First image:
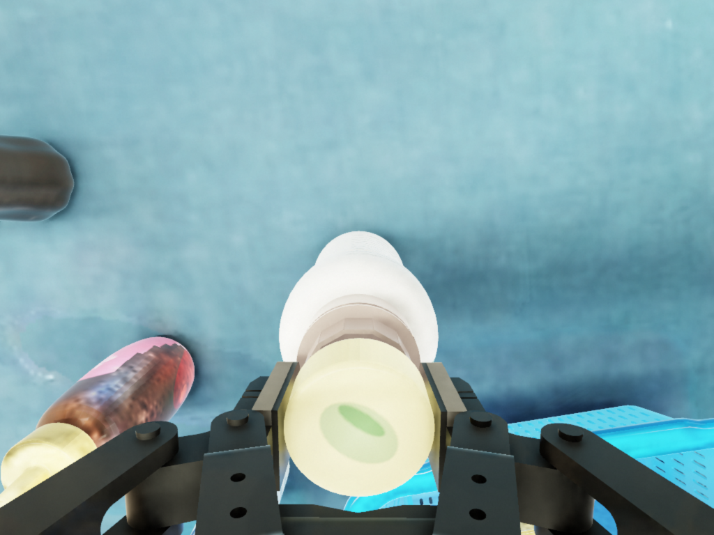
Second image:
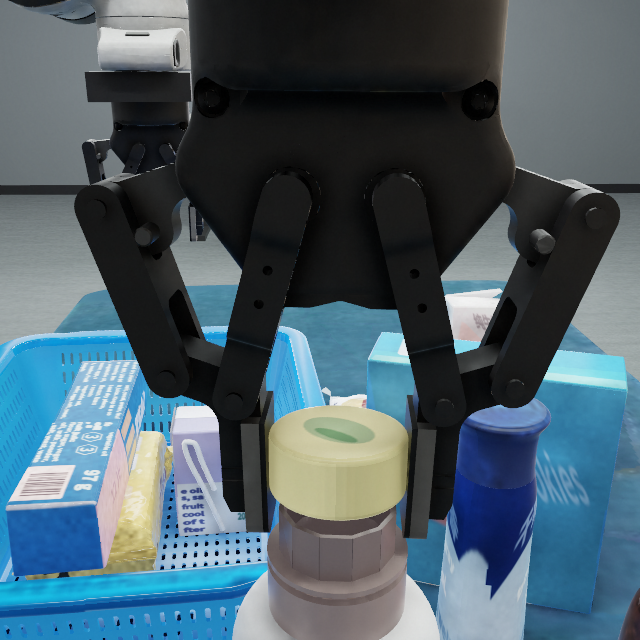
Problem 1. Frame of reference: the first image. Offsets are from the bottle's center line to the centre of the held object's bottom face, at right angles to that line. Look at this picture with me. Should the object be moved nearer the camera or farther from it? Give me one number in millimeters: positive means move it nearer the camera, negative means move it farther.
+4.2 mm
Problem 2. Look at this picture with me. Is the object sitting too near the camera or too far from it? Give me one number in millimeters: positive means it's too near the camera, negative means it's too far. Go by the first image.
-4.2 mm
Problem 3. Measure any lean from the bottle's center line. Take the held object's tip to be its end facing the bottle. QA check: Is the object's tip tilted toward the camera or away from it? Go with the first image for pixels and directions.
The tip is tilted 5° toward the camera.
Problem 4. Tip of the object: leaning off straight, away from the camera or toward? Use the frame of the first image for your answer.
Toward
